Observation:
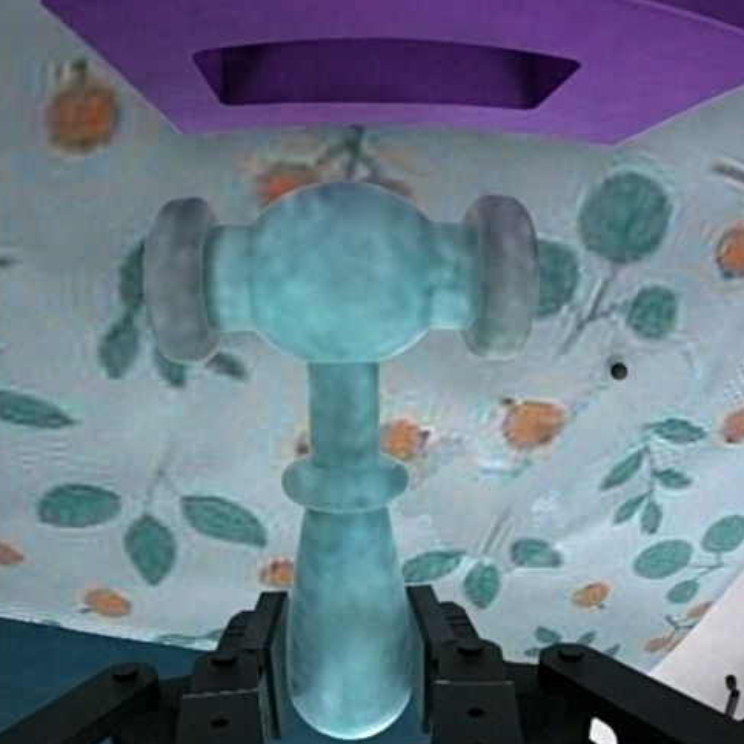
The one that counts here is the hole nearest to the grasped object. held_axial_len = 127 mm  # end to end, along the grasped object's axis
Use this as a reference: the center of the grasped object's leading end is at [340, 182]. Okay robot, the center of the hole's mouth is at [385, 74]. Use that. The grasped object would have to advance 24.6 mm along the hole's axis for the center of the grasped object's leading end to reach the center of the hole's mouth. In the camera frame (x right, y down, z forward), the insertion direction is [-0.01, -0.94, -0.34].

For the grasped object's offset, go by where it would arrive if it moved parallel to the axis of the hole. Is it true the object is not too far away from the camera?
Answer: Yes
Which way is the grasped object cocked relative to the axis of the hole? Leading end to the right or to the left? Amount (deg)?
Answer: 0°
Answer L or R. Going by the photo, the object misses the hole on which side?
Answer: L
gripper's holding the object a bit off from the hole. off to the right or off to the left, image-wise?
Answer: to the left
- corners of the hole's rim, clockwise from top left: [185, 48], [590, 59], [530, 113], [224, 109]
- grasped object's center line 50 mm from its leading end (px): [343, 427]
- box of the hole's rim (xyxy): [185, 48, 590, 113]
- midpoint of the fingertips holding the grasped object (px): [348, 633]
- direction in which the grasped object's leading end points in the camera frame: [-0.01, -0.94, -0.34]
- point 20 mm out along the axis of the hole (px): [386, 163]
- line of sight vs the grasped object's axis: 78°
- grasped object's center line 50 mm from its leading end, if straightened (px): [343, 426]
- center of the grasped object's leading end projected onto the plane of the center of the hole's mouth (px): [339, 71]
